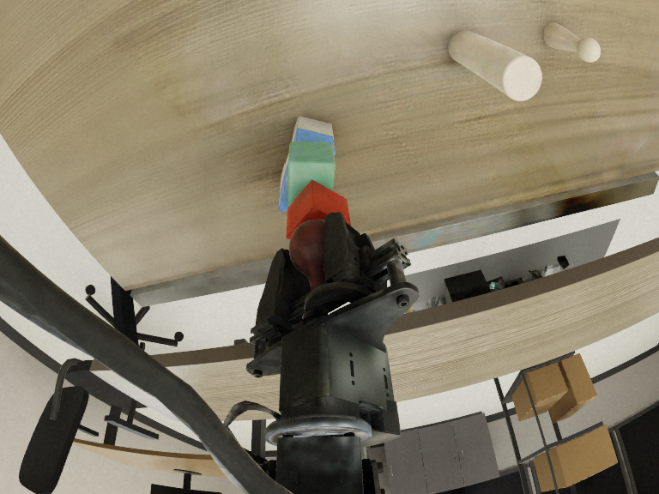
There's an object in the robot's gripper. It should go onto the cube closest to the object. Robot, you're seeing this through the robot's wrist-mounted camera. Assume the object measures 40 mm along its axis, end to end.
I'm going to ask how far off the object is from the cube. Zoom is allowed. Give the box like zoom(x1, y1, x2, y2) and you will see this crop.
zoom(250, 170, 370, 290)
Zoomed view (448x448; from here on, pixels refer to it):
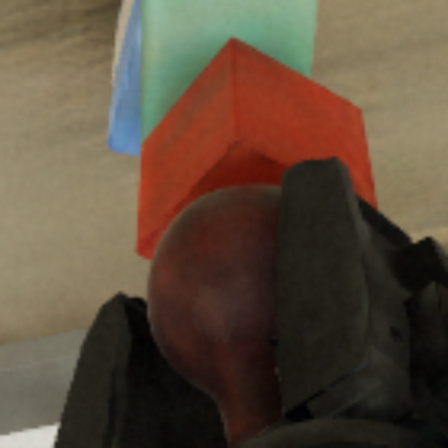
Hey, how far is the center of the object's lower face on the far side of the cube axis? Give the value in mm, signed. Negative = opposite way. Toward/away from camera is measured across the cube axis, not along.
-1.7
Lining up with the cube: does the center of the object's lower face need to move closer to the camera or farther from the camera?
Farther
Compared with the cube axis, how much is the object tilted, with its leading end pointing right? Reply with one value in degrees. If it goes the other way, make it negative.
0.4
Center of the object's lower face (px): (252, 252)
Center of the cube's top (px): (254, 236)
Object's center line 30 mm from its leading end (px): (258, 400)
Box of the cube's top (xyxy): [130, 136, 382, 324]
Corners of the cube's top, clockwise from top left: (231, 136), (382, 215), (276, 324), (130, 258)
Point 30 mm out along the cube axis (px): (261, 378)
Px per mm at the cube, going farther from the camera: 4.7
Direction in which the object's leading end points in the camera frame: [-0.05, -0.70, 0.71]
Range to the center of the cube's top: 19.8 cm
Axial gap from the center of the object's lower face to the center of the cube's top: 5.5 mm
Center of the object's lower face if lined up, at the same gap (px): (256, 260)
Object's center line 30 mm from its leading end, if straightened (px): (259, 399)
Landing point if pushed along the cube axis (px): (251, 229)
